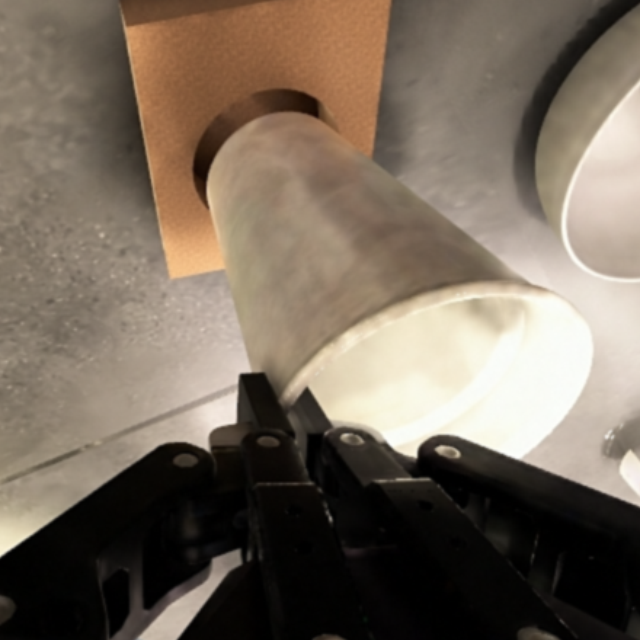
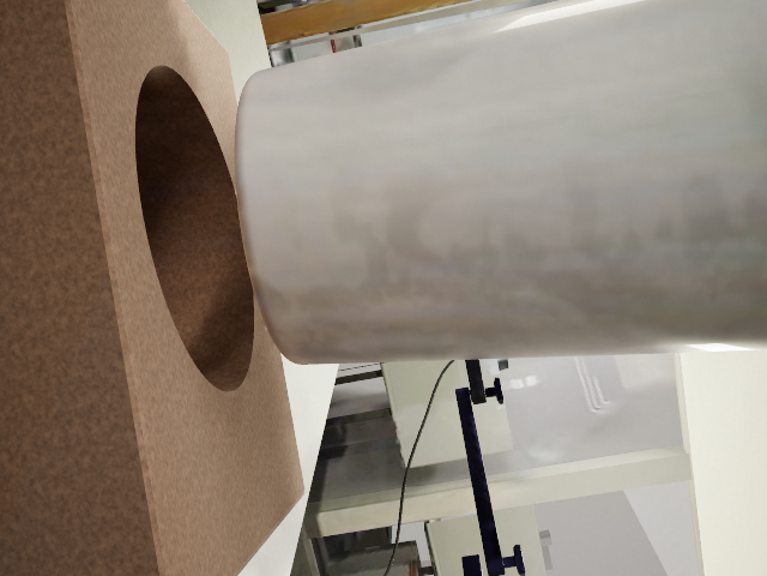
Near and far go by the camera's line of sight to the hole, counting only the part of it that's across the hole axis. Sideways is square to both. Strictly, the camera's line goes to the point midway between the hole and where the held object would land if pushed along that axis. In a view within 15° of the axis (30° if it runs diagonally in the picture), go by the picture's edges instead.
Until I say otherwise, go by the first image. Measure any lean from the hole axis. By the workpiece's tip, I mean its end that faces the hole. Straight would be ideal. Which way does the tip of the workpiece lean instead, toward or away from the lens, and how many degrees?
Away from the lens, 3°
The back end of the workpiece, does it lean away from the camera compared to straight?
No
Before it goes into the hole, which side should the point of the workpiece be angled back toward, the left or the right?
It should be angled back toward the right.
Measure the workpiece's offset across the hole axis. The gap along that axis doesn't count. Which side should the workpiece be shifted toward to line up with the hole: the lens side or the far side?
the far side
